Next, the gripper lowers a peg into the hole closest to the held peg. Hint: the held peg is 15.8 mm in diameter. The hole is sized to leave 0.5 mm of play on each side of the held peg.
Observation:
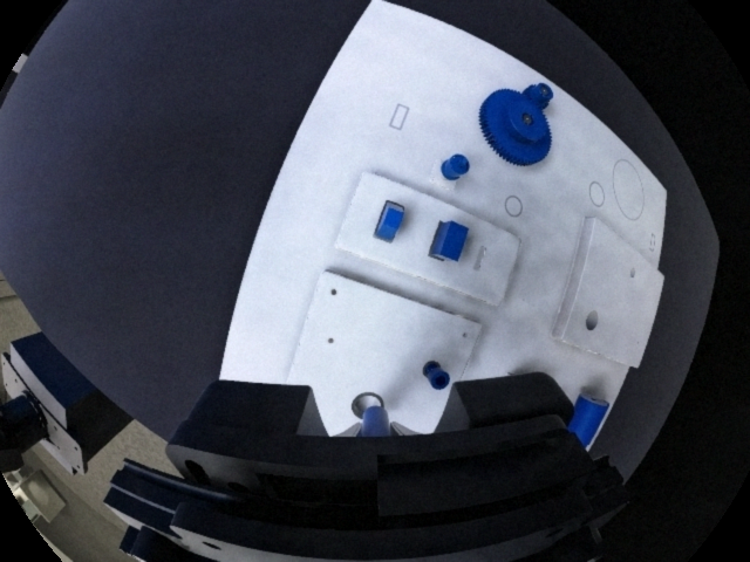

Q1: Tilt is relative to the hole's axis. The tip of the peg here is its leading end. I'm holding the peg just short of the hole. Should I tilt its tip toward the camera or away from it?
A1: Toward the camera.
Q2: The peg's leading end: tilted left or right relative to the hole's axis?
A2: Right
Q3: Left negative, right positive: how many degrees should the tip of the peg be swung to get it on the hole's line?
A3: -4°
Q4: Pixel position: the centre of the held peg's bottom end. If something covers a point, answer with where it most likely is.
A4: (375, 416)
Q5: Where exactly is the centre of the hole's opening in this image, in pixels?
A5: (367, 406)
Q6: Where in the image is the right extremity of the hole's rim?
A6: (380, 404)
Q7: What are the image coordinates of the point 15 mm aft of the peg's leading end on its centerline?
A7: (376, 426)
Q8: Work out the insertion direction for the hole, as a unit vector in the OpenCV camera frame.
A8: [-0.12, -0.10, 0.99]
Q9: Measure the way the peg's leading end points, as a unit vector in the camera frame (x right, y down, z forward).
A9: [-0.02, 0.09, 1.00]
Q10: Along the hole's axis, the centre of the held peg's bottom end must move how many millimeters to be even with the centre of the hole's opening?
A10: 13.4 mm
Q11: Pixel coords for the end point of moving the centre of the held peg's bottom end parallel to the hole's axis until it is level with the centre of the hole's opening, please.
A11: (373, 406)
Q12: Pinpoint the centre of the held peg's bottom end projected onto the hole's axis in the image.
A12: (369, 417)
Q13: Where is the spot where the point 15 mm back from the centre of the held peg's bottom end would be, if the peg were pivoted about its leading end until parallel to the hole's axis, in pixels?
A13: (378, 429)
